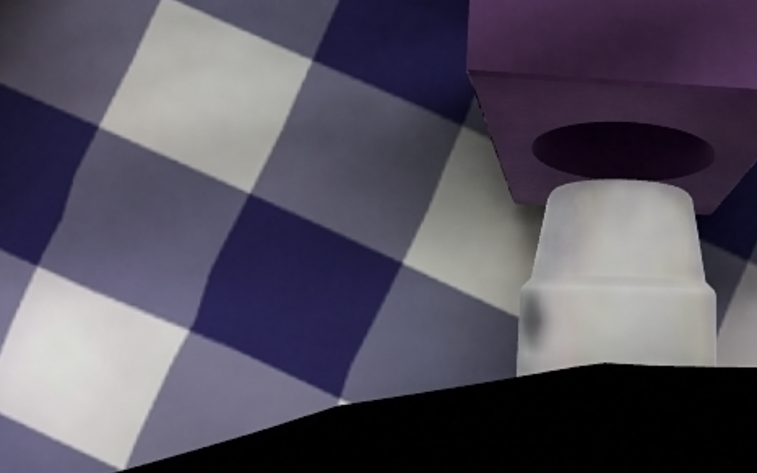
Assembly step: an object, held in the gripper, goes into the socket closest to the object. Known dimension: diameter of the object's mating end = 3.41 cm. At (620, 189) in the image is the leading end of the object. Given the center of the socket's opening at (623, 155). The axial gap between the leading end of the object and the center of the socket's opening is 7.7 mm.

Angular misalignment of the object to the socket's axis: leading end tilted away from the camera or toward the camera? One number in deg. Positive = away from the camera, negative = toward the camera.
-5

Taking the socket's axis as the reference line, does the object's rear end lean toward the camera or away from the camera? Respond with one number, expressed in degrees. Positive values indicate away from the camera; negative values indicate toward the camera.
5

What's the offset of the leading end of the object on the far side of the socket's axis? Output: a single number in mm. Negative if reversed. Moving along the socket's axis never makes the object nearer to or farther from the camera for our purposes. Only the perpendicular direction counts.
-2.8

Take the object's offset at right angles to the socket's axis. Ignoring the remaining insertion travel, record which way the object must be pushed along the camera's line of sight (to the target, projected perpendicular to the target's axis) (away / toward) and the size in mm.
Away, 2.8 mm

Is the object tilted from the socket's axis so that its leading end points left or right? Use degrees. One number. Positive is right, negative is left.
-1

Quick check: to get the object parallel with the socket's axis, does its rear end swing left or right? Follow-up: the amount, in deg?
1 deg left

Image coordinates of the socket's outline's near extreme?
(625, 121)

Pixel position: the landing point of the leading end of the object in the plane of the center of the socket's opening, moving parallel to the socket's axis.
(622, 151)
